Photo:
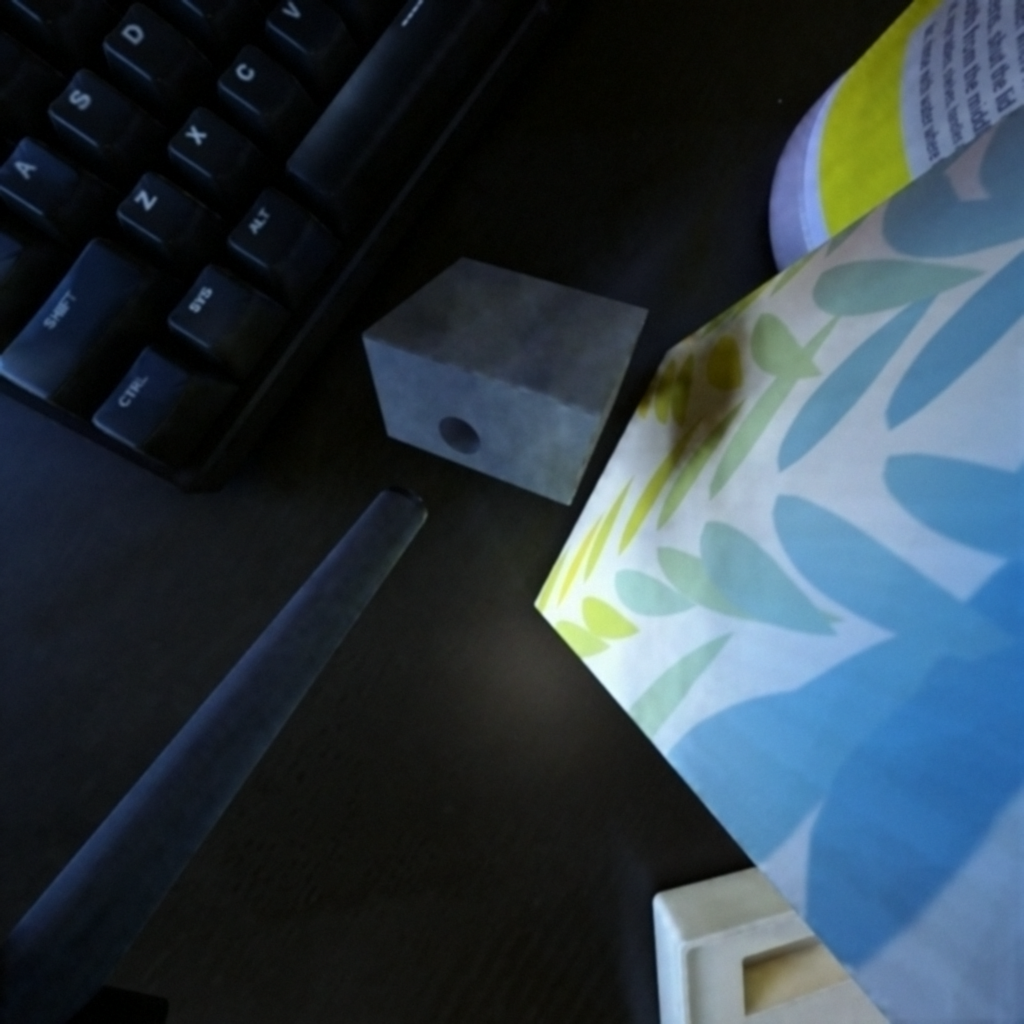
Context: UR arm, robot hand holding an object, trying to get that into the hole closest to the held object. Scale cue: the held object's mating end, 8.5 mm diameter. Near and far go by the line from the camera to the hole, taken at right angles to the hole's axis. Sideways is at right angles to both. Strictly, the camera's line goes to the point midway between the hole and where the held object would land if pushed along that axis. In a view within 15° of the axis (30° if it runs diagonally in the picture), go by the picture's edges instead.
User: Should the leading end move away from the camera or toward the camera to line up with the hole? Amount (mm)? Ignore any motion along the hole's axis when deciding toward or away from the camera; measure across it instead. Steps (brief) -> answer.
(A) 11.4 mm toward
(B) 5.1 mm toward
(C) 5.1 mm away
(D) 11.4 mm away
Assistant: Leading end at (412, 494), hole at (459, 436)
Gap along the axis ≈ 20.8 mm
Pushed straight in, it lands at (467, 422)
Its miss has a component of 15.6 px toward the camera
Scale that way ≈ 3.06 px/mm
Offset = 15.6 / 3.06 = 5.1 mm
Final answer: C

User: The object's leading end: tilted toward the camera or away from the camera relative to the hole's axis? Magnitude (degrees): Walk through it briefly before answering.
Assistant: Leading end at (412, 494)
50 mm back along its center line: (132, 861)
If it were straight, that would be at (142, 847)
The difference has a component of 18.5 px toward the camera
At about 5.25 px/mm, that's 18.5 / 5.25 = 3.5 mm
Its rear end leans asin(3.5 / 50) = 4° that way, so its leading end points away from the camera
Final answer: 4° away
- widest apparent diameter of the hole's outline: 48 px
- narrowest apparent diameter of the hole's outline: 29 px
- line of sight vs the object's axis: 58°
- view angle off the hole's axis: 51°
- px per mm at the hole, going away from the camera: 2.9
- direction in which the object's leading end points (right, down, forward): [0.36, -0.71, 0.61]
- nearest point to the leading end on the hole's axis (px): (406, 506)
